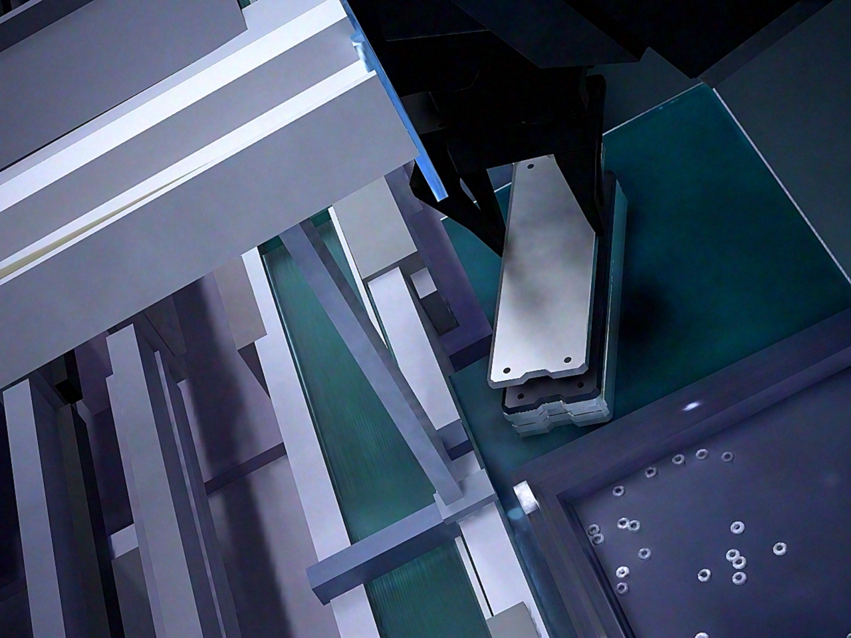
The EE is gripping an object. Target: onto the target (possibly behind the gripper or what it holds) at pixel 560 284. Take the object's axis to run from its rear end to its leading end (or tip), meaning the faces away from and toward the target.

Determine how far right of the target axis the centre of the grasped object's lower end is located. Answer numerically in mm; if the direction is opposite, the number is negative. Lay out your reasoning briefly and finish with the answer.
Leading end at [550, 261], target at [560, 284]
Gap along the axis ≈ 17.9 mm
Pushed straight on, it lands at [561, 284]
Its miss has a component of 1.2 px right
Scale that way ≈ 1.89 px/mm
Offset = 1.2 / 1.89 = 0.6 mm
Answer: 0.6

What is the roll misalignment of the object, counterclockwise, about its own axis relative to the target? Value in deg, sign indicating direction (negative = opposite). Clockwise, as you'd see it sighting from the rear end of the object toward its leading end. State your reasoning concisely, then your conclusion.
Across its leading end, its midline runs from [503, 270] to [597, 252]
Matched to the target, that would run from [503, 271] to [597, 252]
So it's rolled about 0°
Answer: 0

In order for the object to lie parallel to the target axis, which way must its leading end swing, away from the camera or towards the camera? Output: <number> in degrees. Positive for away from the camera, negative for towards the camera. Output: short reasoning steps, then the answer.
If it were straight, the object would be seen about 50° from end-on
It's seen about 49° from end-on
Its rear end leans 50 - 49 = 1° towards the camera, so its leading end points away from the camera
Answer: -1

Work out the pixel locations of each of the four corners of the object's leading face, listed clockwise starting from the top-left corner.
[516, 164], [605, 145], [587, 372], [488, 389]

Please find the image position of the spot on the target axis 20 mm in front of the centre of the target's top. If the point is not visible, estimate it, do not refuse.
[547, 259]

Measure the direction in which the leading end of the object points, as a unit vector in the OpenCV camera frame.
[0.37, 0.66, 0.66]
